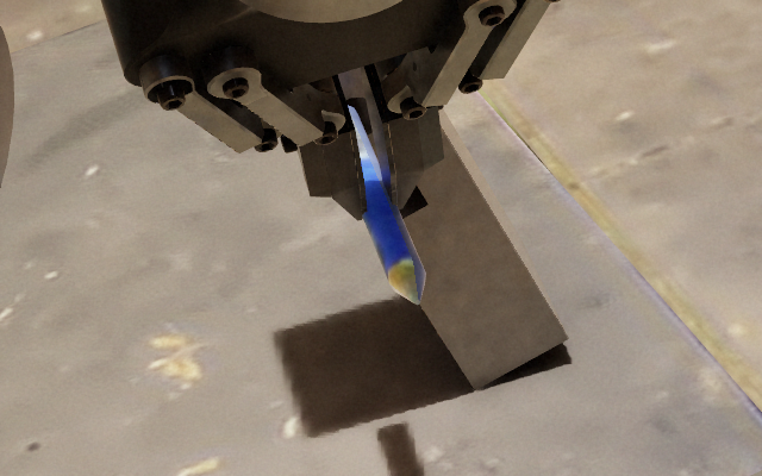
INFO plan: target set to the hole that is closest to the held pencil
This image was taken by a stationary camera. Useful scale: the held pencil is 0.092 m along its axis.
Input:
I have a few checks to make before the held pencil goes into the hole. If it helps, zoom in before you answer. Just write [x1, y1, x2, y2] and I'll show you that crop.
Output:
[240, 50, 390, 200]
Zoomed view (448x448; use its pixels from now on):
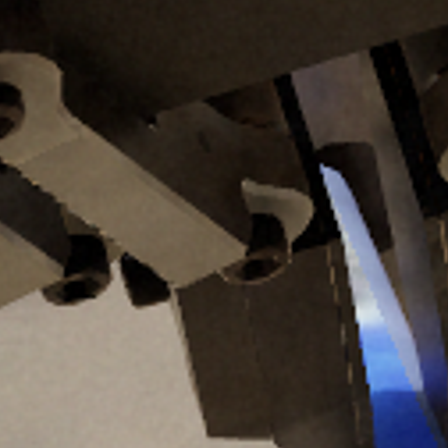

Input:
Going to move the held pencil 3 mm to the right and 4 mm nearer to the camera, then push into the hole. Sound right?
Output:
No. That move goes the wrong way. Tilt the held pencil's back end 5 degrees further from the camera, pivoting on its leading end. Move the held pencil 3 mm to the right and 4 mm further from the camera. Then push it straight in.
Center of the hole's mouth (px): [342, 205]
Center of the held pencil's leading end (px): [302, 208]
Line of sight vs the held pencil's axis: 28 degrees
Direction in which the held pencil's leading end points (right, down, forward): [-0.19, -0.47, 0.86]
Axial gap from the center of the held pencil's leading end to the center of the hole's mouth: 4 mm
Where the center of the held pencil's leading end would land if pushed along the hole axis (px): [293, 185]
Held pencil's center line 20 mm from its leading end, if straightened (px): [354, 334]
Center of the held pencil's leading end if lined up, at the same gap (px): [352, 229]
